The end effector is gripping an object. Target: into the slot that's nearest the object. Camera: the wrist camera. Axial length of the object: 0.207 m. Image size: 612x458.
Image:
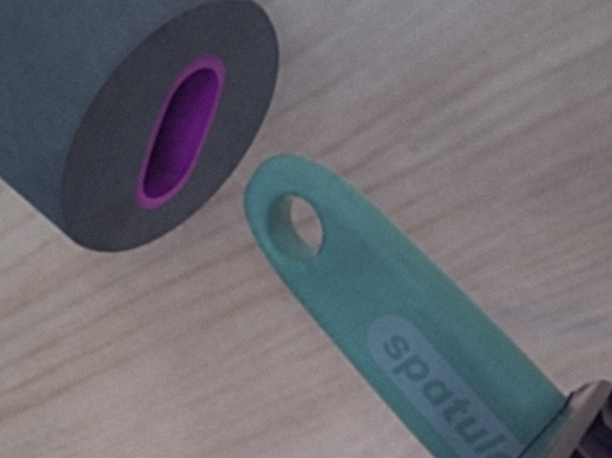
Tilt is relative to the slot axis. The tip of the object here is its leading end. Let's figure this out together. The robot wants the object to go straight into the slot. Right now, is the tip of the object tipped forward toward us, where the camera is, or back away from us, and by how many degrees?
Forward toward us, 5 degrees.
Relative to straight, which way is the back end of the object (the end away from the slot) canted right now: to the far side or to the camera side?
Far side
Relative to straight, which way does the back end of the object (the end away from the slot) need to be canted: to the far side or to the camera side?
Camera side
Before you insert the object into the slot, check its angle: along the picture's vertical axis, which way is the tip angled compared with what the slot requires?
Up
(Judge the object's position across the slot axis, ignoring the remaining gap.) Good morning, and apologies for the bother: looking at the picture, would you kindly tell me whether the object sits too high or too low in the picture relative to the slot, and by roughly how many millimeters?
Too high, by 3 mm
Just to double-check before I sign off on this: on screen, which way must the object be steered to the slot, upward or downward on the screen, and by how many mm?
Downward, 3 mm
